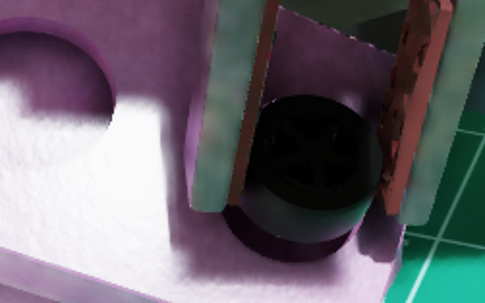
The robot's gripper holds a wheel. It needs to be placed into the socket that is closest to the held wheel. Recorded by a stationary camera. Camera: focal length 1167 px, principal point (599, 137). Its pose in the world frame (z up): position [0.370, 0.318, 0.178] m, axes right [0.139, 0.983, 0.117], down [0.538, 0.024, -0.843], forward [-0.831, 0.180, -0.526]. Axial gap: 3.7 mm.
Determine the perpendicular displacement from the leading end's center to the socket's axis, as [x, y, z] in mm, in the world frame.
[0.1, -0.2, 0.0]
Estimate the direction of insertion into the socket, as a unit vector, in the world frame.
[-0.62, -0.27, -0.74]
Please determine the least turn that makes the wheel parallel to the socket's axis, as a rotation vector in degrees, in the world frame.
[-2, 16, -4]
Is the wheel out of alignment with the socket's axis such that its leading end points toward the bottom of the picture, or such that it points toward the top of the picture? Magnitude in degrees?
Down, 16.4°
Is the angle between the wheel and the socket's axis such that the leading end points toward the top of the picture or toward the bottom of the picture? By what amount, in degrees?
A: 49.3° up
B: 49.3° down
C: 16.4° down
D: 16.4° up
C
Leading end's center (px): (300, 184)
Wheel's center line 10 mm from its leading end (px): (314, 154)
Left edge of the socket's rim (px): (217, 180)
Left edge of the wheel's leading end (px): (228, 175)
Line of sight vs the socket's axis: 18.3°
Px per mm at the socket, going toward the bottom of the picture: 5.4
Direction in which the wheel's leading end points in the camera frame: [-0.42, 0.54, 0.73]
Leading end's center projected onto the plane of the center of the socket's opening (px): (296, 189)
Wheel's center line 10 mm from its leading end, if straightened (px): (313, 169)
